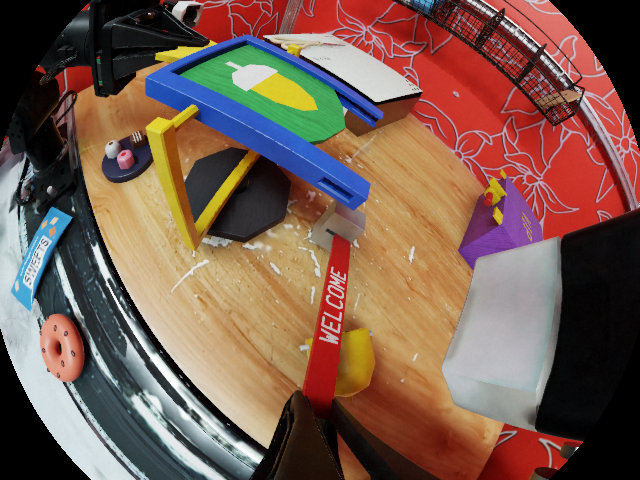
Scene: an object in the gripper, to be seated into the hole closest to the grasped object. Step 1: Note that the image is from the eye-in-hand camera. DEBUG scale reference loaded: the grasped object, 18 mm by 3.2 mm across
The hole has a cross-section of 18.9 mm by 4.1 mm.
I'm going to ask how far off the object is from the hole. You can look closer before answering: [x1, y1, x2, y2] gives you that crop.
[300, 200, 400, 300]
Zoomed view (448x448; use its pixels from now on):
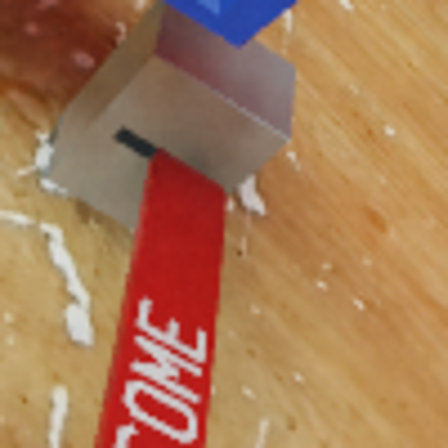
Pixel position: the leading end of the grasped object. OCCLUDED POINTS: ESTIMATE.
(190, 168)
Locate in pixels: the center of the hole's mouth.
(154, 154)
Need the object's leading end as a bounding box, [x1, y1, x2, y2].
[153, 144, 225, 192]
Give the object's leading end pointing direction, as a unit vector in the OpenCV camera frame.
[0.15, -0.58, 0.80]
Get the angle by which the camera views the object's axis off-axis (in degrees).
36°
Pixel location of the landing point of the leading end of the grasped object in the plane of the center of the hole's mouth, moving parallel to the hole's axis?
(192, 157)
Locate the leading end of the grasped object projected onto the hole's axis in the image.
(151, 166)
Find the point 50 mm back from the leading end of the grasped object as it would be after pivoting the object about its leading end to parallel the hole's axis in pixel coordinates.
(155, 359)
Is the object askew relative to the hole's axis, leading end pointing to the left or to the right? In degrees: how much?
left, 1°
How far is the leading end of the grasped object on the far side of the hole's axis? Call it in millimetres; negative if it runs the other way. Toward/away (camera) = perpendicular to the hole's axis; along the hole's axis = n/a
-1.3
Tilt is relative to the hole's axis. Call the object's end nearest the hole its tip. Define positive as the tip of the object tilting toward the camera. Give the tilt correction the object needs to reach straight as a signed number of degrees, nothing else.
7
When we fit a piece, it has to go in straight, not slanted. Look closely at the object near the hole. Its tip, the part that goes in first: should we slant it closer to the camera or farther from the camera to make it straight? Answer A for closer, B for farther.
A
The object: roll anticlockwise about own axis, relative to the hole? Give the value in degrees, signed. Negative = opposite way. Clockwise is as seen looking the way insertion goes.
1
